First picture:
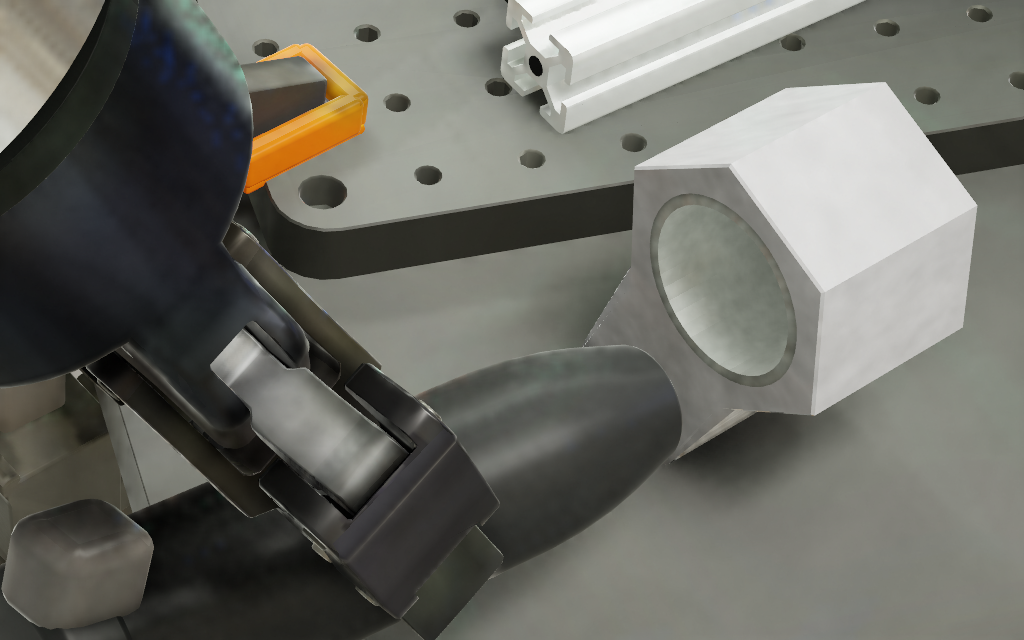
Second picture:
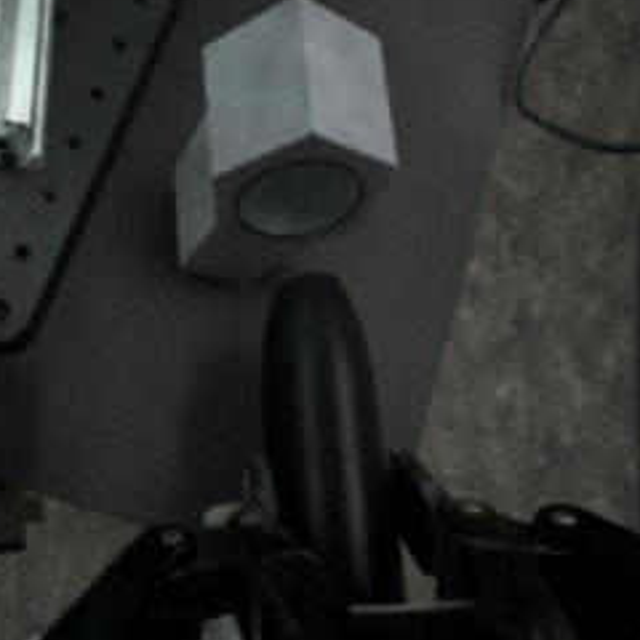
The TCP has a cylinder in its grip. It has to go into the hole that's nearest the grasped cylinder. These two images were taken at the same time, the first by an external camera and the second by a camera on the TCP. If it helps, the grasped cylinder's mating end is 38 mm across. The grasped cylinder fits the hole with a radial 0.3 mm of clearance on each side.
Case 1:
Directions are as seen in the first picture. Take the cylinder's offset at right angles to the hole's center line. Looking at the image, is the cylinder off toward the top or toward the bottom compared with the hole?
It's off toward the bottom of the image.
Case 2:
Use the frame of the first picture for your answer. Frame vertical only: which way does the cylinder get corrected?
Toward the top
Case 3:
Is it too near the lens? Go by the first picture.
No
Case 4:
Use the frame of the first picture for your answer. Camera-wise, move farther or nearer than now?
Nearer
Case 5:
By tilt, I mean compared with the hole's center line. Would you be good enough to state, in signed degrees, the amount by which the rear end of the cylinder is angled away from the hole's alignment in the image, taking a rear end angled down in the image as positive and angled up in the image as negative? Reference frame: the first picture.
-4.6°
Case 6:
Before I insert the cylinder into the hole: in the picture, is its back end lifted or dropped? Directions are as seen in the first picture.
Lifted
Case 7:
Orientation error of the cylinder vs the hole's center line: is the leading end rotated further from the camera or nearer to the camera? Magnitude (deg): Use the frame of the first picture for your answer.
3.6° further
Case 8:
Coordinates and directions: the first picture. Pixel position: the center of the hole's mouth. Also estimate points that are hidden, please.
[721, 291]
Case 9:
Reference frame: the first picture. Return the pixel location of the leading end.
[645, 400]
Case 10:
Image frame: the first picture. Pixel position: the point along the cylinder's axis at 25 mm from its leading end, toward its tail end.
[553, 441]
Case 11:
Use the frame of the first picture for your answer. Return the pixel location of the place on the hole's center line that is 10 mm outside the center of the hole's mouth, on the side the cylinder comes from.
[686, 310]
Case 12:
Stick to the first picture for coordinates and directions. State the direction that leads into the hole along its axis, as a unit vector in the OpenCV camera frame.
[0.76, -0.41, 0.51]
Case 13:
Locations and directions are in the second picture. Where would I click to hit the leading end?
[307, 289]
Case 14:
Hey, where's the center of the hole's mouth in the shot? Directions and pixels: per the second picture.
[298, 203]
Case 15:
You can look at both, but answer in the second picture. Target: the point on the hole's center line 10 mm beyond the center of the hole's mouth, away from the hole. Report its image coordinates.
[301, 231]
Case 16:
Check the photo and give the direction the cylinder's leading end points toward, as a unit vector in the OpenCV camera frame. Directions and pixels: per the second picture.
[-0.06, -0.96, 0.27]
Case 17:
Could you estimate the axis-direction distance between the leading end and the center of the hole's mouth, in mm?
23.4
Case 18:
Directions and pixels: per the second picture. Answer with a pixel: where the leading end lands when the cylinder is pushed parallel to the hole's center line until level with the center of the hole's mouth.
[301, 227]
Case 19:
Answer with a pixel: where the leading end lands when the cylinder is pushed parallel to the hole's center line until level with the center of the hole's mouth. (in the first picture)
[727, 353]
